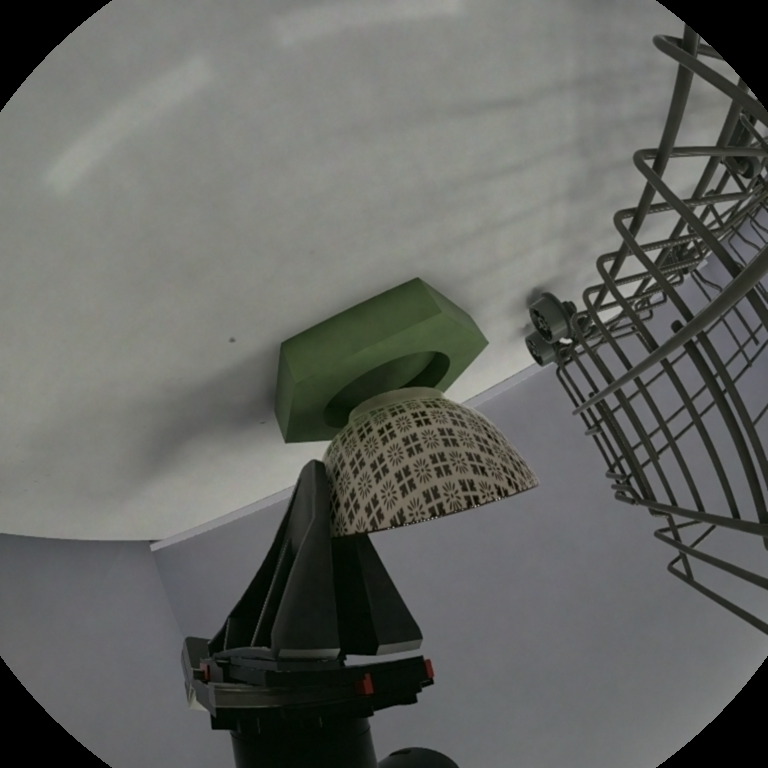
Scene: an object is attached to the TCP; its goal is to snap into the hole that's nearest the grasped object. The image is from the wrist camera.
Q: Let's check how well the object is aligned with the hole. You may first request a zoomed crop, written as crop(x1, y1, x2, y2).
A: crop(240, 290, 490, 540)
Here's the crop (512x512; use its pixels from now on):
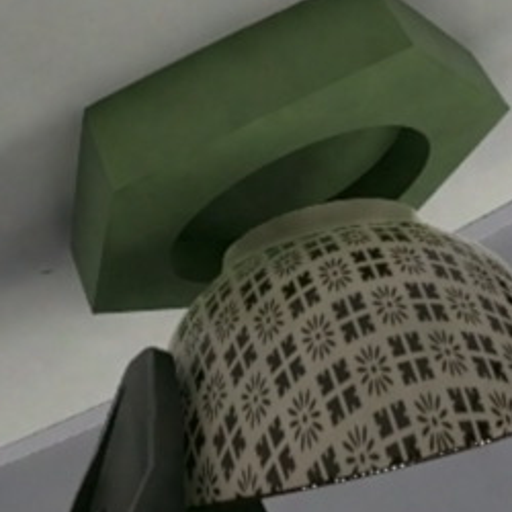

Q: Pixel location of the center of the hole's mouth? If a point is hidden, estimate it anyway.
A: [304, 213]

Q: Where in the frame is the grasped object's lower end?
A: [321, 242]

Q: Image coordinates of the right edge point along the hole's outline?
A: [430, 149]

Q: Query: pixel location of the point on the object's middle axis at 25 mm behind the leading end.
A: [343, 332]

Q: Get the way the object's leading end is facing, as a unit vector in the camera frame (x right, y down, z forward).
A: [-0.21, -0.88, 0.42]

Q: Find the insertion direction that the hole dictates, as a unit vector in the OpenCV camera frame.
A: [-0.42, -0.83, 0.37]

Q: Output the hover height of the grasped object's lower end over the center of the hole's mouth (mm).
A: 9.6 mm

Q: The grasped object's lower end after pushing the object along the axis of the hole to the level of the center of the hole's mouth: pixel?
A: [306, 212]

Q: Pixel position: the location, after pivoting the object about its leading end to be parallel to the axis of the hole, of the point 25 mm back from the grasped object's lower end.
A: [363, 326]

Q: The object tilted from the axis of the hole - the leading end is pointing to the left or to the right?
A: right

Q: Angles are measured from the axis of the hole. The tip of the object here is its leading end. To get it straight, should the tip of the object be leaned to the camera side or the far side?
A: Lean it 3° to the camera side.
